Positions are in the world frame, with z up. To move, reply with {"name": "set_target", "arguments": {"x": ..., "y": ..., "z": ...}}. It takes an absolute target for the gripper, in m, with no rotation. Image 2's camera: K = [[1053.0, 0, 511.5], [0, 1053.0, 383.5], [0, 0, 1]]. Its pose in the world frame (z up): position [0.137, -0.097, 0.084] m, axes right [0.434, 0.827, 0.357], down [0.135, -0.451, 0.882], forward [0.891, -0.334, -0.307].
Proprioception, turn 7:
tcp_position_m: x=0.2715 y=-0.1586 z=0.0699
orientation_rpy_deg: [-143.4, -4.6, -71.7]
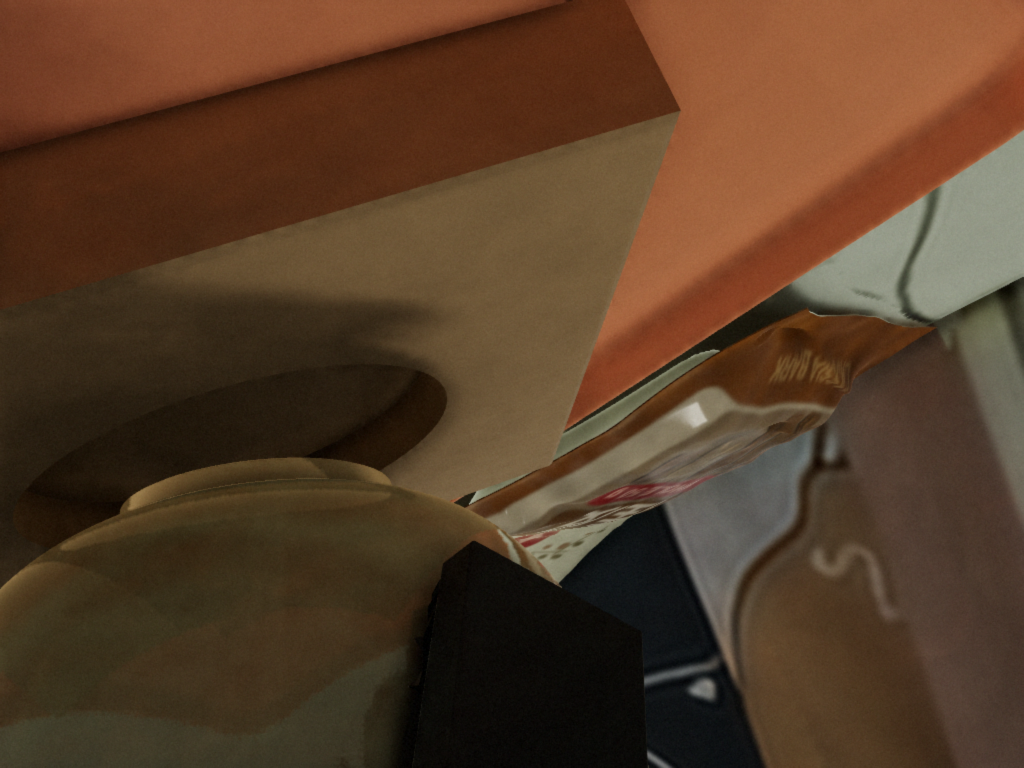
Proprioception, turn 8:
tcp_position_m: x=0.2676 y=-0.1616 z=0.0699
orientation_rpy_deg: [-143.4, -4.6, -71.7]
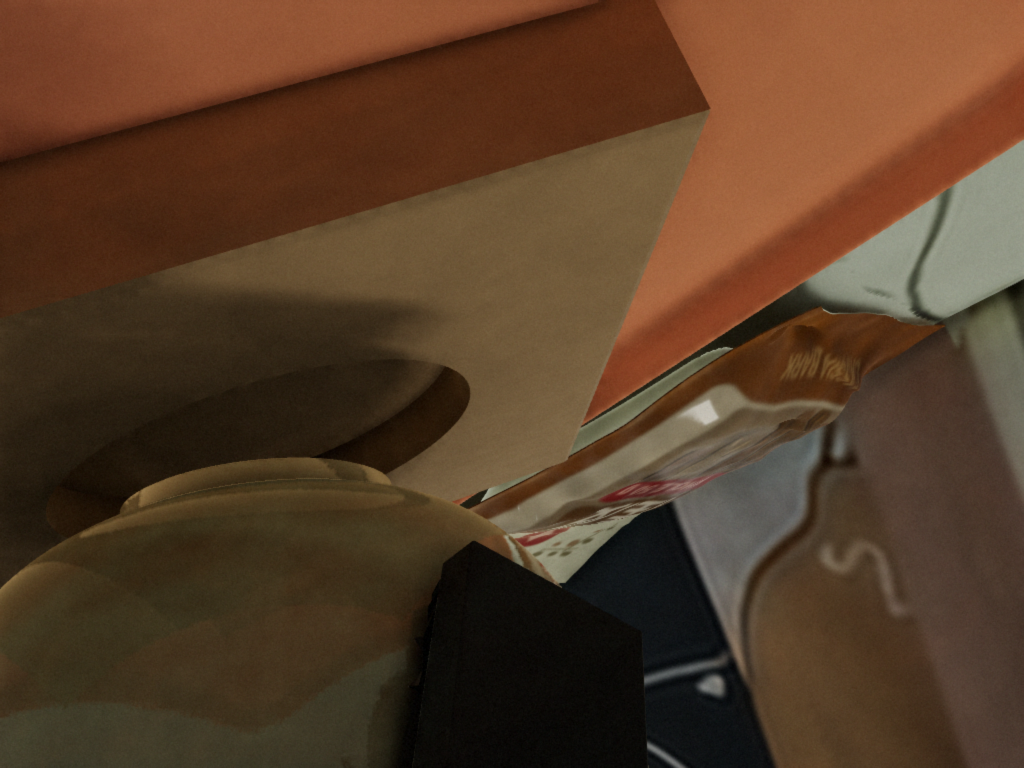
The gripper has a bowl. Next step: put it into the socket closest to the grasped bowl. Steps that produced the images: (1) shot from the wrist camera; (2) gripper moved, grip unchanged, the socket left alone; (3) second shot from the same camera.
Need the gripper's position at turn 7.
x=0.2715 y=-0.1586 z=0.0699
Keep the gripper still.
{"name": "set_target", "arguments": {"x": 0.2676, "y": -0.1616, "z": 0.0699}}
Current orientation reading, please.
[-143.4, -4.6, -71.7]
